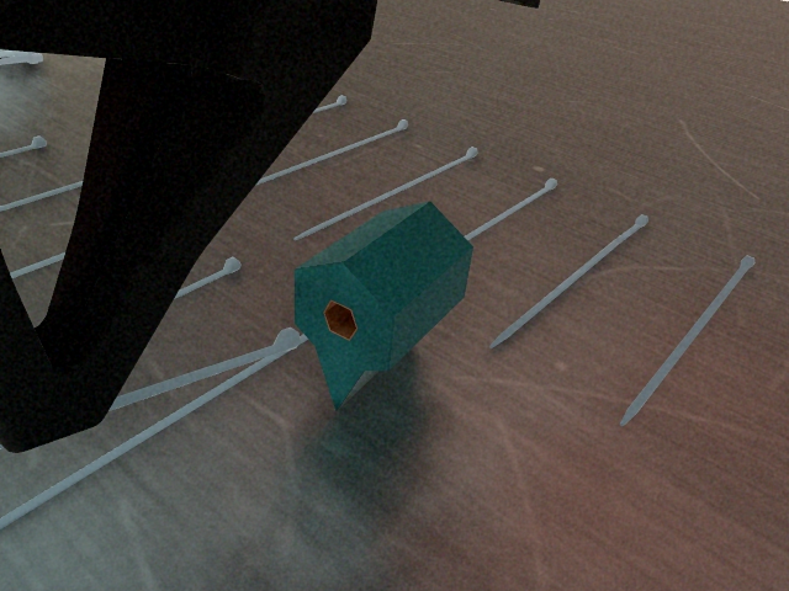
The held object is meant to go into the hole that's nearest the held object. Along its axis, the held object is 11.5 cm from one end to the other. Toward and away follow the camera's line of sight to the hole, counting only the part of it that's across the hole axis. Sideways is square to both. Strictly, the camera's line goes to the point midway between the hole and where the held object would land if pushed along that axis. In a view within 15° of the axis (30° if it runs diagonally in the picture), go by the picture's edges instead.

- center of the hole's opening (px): [340, 320]
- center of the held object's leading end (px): [297, 336]
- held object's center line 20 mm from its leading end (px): [221, 361]
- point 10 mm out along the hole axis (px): [313, 342]
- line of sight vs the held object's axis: 50°
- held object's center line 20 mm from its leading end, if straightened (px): [231, 387]
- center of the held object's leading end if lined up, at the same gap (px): [303, 349]

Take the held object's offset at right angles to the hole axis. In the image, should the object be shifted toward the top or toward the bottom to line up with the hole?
Toward the bottom

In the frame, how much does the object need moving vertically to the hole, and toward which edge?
3.1 mm, toward the bottom edge

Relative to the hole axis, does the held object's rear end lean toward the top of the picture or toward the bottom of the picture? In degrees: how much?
15° up
